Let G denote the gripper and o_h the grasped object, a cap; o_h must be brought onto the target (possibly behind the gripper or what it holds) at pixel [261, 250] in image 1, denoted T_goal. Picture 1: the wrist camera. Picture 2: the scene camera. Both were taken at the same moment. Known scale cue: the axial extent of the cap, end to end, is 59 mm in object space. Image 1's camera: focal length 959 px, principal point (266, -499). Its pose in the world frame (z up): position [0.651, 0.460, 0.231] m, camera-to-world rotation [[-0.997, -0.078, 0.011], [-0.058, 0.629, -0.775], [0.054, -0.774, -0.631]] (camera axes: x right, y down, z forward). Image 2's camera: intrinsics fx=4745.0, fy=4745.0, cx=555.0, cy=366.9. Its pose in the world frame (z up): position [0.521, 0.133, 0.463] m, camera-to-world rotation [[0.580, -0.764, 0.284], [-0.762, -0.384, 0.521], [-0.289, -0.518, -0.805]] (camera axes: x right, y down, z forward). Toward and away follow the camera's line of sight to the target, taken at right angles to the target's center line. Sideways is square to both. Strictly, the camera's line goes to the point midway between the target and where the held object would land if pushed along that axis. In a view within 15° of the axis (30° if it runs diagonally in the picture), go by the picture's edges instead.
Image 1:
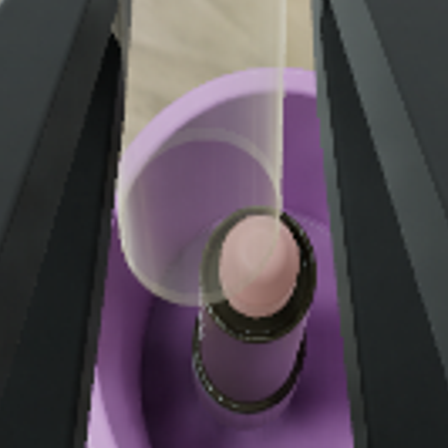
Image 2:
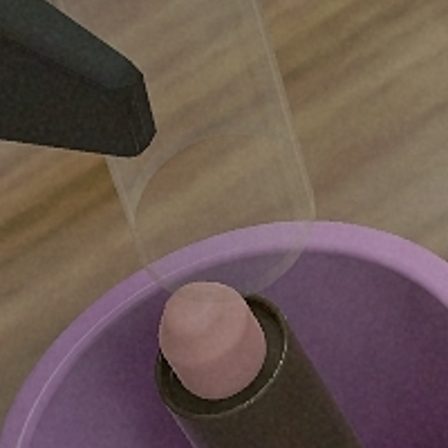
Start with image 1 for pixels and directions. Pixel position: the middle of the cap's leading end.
(200, 216)

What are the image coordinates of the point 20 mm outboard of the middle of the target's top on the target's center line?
(269, 203)

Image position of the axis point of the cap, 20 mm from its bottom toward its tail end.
(200, 122)

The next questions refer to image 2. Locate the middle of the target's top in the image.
(189, 304)

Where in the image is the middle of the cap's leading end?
(224, 217)

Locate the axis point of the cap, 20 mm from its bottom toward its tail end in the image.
(193, 121)

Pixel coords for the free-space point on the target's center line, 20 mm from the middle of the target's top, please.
(120, 200)

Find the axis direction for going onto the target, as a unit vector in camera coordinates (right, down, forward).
[0.29, 0.52, 0.80]

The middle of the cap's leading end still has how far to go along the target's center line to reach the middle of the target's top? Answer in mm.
6.6 mm

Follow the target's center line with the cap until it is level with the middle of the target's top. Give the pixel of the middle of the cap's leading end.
(245, 251)

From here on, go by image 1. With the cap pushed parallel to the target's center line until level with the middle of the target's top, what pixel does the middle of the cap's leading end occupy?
(200, 232)

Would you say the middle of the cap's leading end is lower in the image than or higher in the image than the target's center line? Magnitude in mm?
higher, 1.9 mm

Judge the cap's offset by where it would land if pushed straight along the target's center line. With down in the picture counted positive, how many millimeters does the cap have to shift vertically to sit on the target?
1.9 mm

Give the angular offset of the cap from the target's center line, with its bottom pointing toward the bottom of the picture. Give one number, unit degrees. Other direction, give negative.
13

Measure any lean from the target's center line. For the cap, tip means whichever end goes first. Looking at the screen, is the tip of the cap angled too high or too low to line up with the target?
Too low

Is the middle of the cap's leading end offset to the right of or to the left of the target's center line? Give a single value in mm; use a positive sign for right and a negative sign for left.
-8.0

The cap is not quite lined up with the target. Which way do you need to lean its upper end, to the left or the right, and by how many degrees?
To the right, 2°

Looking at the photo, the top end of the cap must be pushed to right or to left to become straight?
right
